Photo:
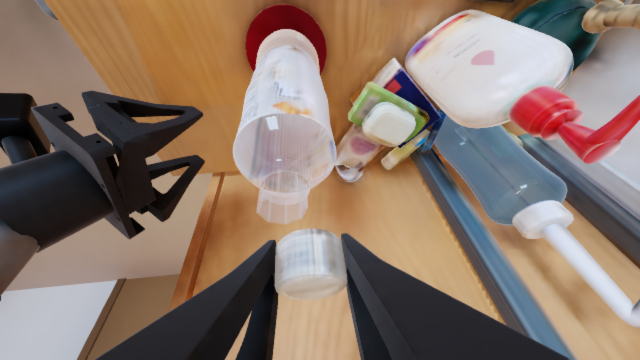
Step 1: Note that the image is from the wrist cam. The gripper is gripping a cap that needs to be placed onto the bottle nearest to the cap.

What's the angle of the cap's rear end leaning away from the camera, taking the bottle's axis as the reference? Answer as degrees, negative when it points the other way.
-0.3
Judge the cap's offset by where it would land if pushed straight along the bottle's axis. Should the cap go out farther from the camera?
No
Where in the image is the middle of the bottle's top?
(282, 210)
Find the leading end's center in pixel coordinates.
(309, 244)
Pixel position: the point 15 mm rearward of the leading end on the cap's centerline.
(311, 277)
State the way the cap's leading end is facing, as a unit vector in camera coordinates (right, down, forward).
[-0.09, -0.71, 0.70]
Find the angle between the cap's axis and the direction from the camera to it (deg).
60.5 deg
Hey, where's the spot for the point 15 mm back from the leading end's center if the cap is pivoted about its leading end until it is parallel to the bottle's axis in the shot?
(311, 278)
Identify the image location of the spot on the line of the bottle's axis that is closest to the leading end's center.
(281, 238)
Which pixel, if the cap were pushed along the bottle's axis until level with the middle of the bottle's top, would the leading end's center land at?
(307, 216)
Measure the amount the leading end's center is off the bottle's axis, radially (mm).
13 mm
